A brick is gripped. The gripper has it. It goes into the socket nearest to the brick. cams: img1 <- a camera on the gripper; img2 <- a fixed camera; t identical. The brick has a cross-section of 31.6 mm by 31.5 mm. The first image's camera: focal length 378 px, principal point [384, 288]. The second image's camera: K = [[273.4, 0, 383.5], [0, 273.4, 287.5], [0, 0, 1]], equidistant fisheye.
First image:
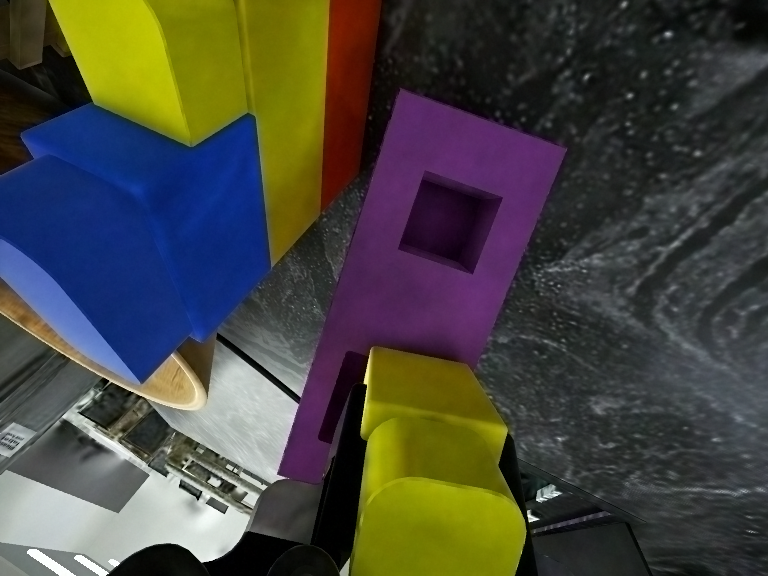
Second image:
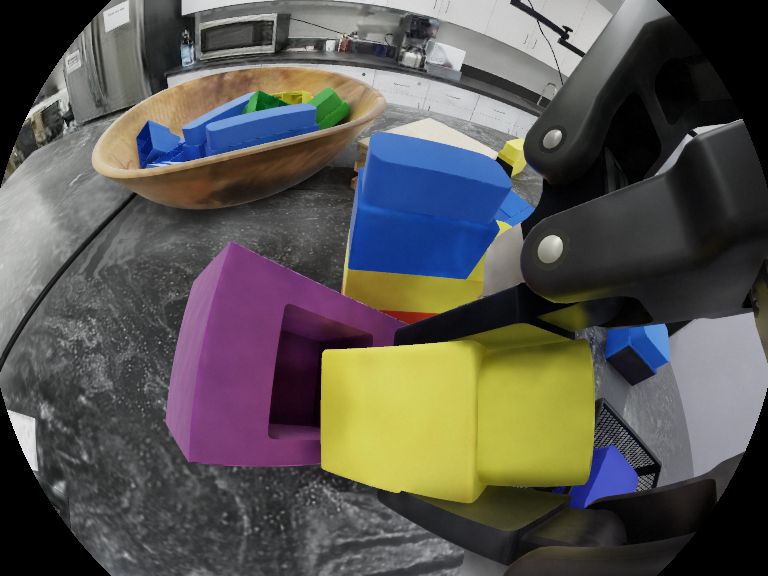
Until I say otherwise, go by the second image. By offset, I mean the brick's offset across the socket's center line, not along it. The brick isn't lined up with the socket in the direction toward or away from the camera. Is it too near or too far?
Too far
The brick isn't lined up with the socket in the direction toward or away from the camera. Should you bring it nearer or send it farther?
Nearer
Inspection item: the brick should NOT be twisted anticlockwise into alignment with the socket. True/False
True
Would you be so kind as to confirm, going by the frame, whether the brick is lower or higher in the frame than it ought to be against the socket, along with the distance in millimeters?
Lower, 7 mm
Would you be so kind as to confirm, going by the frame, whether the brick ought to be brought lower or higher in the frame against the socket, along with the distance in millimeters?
Higher, 7 mm
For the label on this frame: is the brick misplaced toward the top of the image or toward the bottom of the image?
Bottom
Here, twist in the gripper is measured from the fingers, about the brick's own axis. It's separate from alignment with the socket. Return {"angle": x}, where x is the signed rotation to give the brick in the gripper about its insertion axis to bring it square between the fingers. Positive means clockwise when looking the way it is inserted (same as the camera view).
{"angle": 9}
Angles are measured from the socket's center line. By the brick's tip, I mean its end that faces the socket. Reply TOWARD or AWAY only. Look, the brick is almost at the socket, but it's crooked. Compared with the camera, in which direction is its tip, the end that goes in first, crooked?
TOWARD
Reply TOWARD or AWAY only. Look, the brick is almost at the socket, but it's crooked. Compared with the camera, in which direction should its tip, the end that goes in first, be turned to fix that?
AWAY
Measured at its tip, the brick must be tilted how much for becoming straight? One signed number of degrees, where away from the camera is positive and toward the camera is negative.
+3°
